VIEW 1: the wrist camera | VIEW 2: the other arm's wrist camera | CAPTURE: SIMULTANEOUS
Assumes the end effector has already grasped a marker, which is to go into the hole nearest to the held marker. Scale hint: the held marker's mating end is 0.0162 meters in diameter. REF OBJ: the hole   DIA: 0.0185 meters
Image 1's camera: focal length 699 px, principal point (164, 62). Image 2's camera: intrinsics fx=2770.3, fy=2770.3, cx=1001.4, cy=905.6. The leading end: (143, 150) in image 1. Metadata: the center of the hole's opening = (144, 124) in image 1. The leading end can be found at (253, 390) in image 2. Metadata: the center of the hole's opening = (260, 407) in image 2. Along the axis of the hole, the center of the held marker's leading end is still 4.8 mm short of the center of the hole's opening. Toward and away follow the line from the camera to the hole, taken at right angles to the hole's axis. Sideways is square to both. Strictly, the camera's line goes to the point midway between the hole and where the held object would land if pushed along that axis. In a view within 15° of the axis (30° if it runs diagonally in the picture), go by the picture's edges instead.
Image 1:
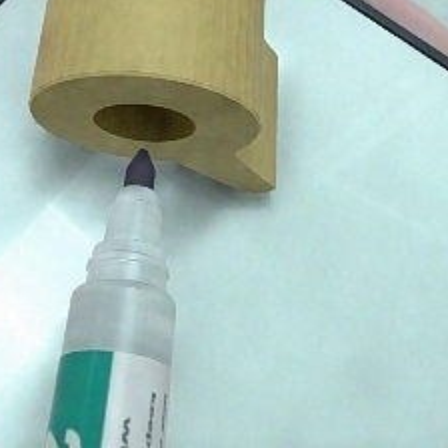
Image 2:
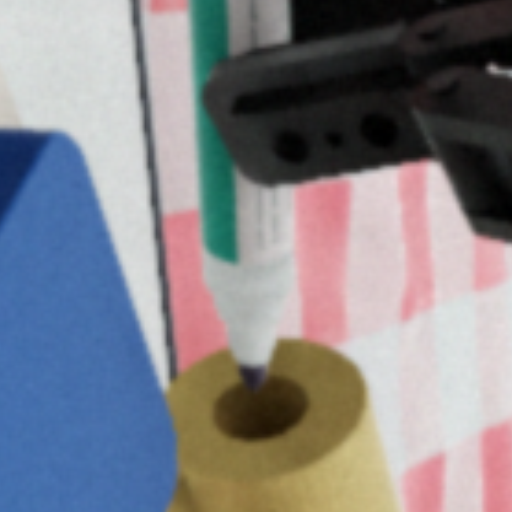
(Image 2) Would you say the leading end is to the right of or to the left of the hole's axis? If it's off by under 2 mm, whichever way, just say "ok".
ok
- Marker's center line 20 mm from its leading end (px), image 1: (129, 259)
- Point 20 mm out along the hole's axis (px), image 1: (132, 237)
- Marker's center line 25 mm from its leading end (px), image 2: (249, 285)
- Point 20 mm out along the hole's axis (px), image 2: (234, 326)
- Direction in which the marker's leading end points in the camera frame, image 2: [-0.18, 0.63, 0.76]
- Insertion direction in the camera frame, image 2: [0.03, 0.62, 0.79]
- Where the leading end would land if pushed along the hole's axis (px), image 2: (259, 409)
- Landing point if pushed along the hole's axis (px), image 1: (146, 124)
